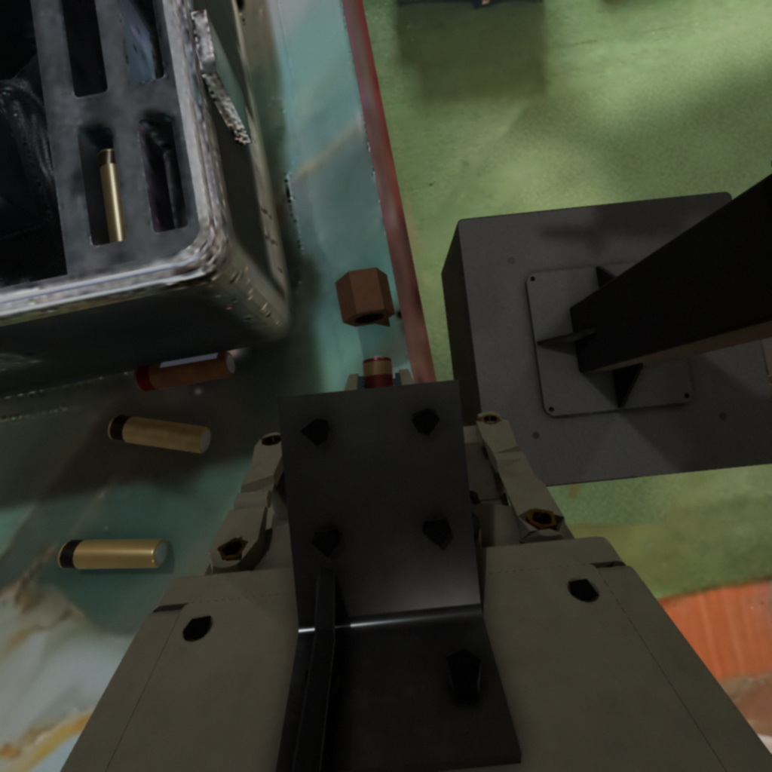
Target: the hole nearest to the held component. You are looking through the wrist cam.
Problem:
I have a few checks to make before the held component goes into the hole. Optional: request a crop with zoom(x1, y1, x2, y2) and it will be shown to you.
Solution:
zoom(300, 300, 420, 420)
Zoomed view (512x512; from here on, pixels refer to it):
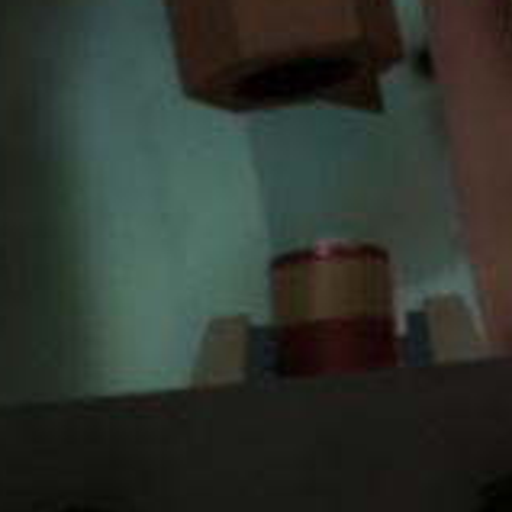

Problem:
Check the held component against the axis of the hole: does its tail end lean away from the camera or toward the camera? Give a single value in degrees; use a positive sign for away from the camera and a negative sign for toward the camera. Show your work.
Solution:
If it were straight, the held component would be seen about 80° from end-on
It's seen about 80° from end-on
Its tail end leans 80 - 80 = 0°
Final answer: 0

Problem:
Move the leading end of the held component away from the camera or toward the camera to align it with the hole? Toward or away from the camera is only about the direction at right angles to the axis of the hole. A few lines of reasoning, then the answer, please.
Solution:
Leading end at (326, 241), hole at (295, 79)
Gap along the axis ≈ 20.0 mm
Pushed straight in, it lands at (292, 71)
Its miss has a component of 7.8 px toward the camera
Scale that way ≈ 2.43 px/mm
Offset = 7.8 / 2.43 = 3.2 mm
Final answer: away

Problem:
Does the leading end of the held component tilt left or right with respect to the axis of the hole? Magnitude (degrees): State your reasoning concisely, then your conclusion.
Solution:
Leading end at (326, 241)
10 mm back along its center line: (335, 329)
If it were straight, that would be at (344, 328)
The difference has a component of 9.1 px left
At about 8.93 px/mm, that's 9.1 / 8.93 = 1.0 mm
Its tail end leans asin(1.0 / 10) = 6° that way, so its leading end points right
Final answer: right, 6 deg

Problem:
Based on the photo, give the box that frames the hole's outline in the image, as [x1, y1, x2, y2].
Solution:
[231, 57, 358, 99]

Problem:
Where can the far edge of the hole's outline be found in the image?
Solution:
(298, 96)

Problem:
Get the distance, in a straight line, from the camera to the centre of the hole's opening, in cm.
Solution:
20.0 cm

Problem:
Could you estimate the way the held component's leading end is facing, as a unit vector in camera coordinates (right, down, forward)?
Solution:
[-0.09, -0.99, 0.09]
